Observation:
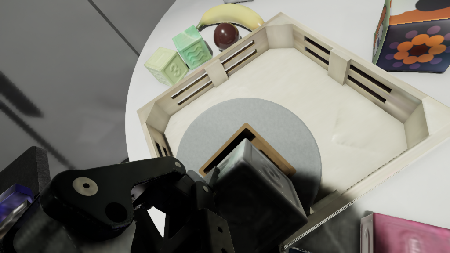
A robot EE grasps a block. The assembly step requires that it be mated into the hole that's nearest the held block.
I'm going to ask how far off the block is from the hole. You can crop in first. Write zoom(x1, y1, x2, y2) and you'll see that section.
zoom(170, 70, 350, 250)
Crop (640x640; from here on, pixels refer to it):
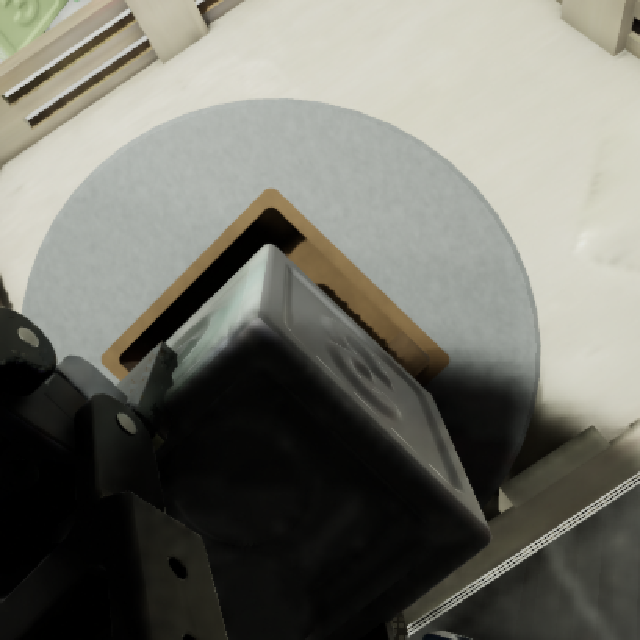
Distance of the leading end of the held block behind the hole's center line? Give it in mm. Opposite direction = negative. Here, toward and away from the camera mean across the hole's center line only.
5
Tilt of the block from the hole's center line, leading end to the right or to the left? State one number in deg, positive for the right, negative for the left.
2
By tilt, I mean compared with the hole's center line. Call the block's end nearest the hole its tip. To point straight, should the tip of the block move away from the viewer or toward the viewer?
away
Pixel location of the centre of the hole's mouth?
(271, 359)
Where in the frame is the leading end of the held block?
(270, 393)
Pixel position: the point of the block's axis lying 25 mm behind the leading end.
(266, 445)
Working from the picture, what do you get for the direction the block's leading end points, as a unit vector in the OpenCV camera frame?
[0.13, -0.17, 0.98]
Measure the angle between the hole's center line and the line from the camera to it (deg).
20
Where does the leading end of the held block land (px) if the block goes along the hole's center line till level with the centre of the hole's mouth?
(270, 377)
